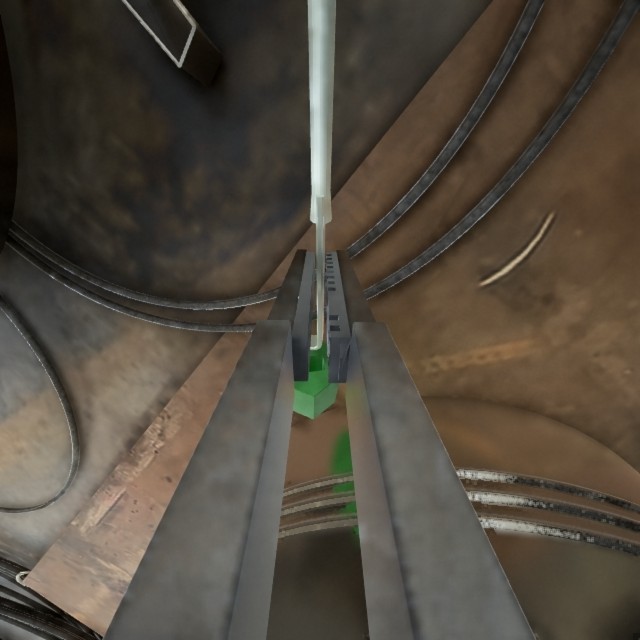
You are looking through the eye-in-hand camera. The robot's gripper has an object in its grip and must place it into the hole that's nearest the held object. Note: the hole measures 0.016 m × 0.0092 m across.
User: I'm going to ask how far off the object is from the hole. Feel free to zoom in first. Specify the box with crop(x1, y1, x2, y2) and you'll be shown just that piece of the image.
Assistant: crop(270, 310, 370, 410)
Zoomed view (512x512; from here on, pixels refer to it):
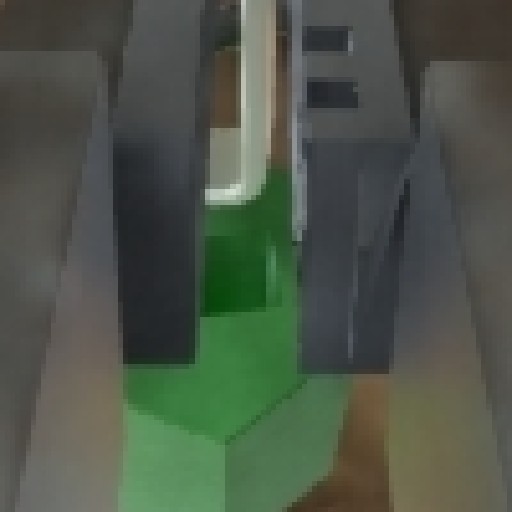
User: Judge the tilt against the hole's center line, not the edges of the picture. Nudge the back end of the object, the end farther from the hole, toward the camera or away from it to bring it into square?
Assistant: Toward the camera
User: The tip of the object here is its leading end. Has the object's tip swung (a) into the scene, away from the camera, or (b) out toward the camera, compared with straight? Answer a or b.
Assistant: b
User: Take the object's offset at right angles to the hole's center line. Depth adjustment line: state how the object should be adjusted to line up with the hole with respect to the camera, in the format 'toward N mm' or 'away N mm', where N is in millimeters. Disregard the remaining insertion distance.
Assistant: toward 3.0 mm
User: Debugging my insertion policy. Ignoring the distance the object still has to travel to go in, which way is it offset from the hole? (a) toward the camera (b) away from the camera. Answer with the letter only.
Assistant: b
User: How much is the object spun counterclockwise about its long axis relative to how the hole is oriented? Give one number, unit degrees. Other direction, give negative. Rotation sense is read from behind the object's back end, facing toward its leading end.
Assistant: -14.7
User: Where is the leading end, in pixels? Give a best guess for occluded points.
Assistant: [191, 171]
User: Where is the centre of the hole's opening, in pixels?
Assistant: [202, 276]
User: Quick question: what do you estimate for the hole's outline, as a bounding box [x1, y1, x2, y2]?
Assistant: [123, 228, 283, 327]
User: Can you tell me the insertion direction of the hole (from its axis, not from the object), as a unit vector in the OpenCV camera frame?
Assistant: [-0.03, 0.57, 0.82]
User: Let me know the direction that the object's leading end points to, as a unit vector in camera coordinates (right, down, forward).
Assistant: [0.00, 0.68, 0.73]
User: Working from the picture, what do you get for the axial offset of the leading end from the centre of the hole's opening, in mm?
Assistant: 17.3
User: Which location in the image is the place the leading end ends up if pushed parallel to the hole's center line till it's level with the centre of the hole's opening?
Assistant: [194, 251]
